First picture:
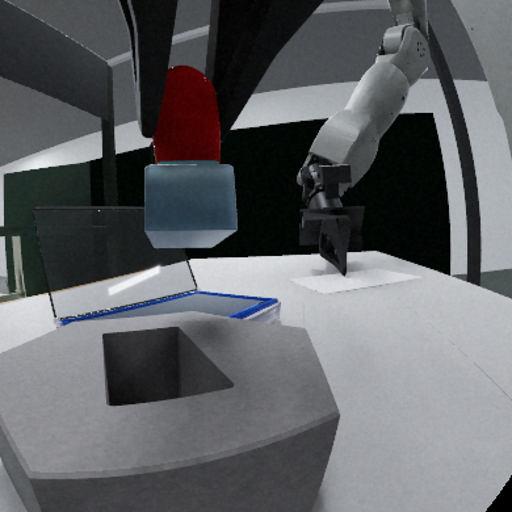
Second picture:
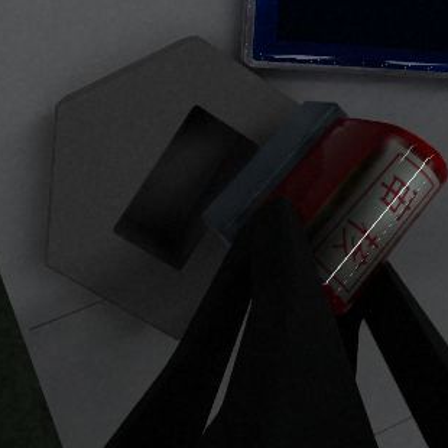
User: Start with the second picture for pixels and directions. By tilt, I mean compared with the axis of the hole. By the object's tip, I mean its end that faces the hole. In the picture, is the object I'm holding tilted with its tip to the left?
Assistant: Yes
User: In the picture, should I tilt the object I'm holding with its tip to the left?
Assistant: No
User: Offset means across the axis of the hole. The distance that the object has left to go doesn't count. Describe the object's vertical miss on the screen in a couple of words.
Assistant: Too far up
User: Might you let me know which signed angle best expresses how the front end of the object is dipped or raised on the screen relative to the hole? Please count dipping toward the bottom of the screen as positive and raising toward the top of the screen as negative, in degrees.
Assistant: +3°
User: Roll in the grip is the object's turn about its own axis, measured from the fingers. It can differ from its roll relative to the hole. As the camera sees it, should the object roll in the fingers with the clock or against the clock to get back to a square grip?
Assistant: against the clock
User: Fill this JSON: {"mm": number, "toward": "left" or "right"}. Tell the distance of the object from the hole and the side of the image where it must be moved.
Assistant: {"mm": 23.3, "toward": "left"}
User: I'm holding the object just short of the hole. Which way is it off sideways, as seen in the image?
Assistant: Right.
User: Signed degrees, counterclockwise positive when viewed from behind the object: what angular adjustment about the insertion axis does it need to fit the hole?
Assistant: +13
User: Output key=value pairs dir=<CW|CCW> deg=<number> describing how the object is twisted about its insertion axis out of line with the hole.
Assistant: dir=CW deg=13
